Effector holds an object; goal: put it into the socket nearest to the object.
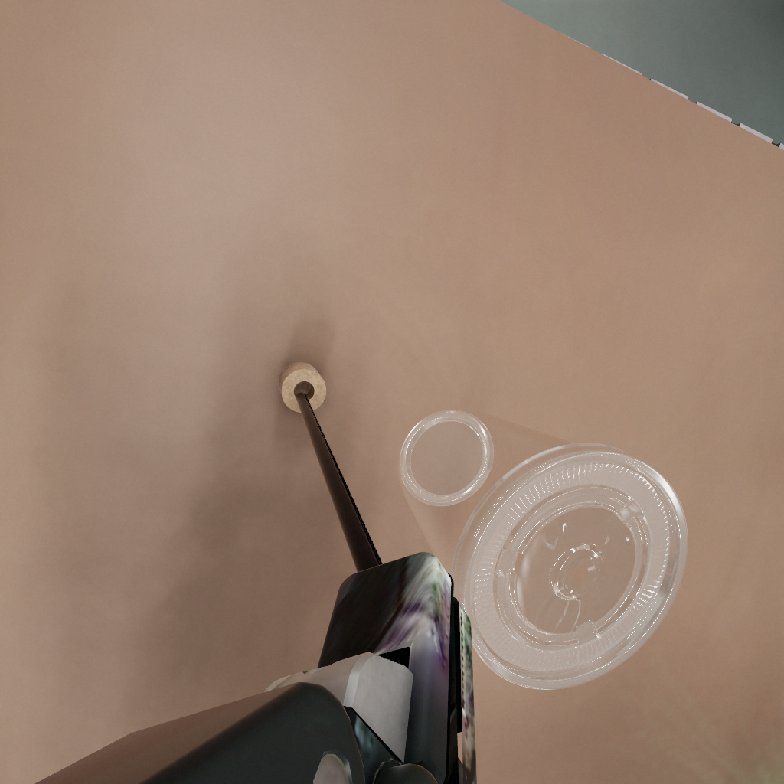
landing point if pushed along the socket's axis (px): (301, 397)
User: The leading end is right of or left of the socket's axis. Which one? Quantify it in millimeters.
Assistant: left, 1.7 mm
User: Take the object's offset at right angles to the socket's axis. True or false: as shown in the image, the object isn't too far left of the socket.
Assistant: False
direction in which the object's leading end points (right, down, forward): [-0.26, -0.21, 0.94]
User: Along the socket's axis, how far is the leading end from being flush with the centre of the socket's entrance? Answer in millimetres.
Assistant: Hard to tell when looking along the axis: probably 0 to 18 mm. A look from the side would help.
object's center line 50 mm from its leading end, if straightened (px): (312, 421)
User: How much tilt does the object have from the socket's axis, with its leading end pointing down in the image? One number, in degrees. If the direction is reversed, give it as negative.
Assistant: -1
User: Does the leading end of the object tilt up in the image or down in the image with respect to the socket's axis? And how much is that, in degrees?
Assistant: up, 1 deg
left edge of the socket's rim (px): (293, 391)
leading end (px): (301, 397)
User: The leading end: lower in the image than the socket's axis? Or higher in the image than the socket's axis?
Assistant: lower
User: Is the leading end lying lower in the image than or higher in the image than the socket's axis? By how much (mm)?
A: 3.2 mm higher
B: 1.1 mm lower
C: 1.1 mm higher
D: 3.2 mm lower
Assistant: D
